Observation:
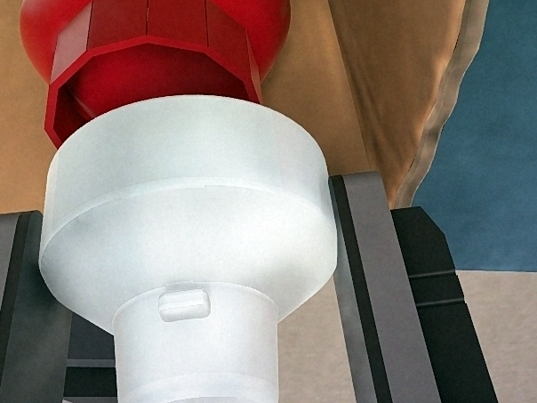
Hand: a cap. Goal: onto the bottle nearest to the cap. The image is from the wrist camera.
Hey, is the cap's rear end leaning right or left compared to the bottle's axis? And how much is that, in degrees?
Right, 1°
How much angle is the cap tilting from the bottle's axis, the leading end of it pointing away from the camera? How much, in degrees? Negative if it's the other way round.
-7
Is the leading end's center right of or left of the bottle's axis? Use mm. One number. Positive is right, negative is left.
5.3
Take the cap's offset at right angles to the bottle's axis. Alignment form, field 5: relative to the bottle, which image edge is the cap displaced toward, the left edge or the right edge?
Right edge
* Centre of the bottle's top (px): (156, 123)
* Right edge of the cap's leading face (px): (324, 182)
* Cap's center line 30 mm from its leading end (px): (198, 378)
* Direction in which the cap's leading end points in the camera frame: [-0.11, -0.78, 0.61]
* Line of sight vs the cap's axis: 54°
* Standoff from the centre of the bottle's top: 14.0 mm
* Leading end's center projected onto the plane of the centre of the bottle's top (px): (188, 122)
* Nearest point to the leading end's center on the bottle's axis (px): (155, 187)
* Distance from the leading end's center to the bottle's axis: 5.3 mm
